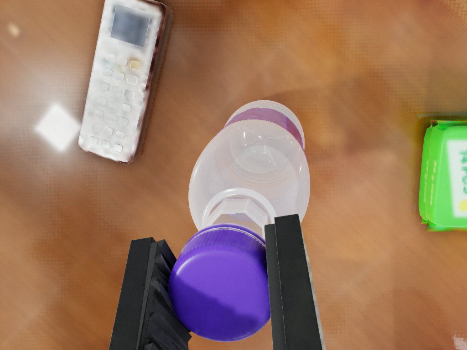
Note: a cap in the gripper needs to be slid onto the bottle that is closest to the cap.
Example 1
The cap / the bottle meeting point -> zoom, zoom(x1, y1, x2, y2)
zoom(140, 160, 320, 340)
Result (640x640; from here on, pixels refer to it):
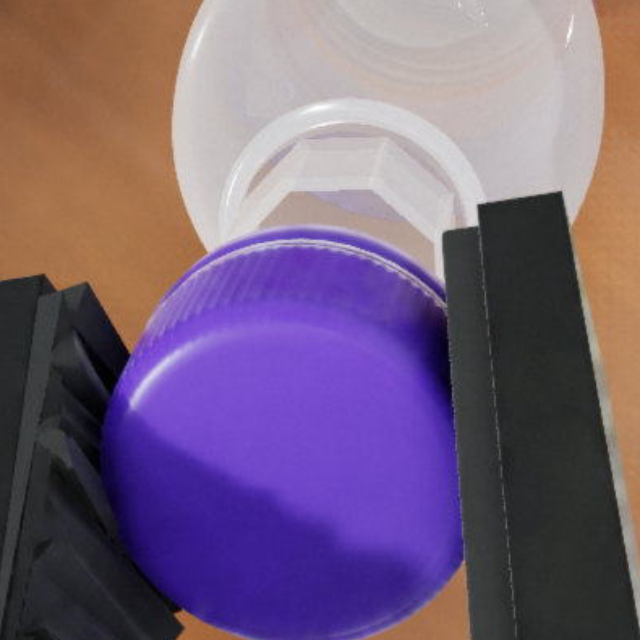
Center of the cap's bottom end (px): (314, 384)
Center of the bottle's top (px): (337, 284)
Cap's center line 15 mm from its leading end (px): (289, 477)
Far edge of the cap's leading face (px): (273, 530)
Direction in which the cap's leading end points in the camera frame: [0.12, -0.27, 0.96]
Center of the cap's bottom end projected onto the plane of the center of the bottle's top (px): (348, 261)
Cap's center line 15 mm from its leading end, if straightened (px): (289, 474)

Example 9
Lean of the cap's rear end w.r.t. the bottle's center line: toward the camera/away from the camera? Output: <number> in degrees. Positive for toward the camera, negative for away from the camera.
-1

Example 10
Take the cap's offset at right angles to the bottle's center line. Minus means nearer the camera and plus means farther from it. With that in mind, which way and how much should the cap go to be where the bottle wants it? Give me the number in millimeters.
+3 mm

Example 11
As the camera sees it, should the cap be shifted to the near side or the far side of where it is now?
the far side

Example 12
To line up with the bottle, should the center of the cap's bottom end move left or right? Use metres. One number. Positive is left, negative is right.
0.001
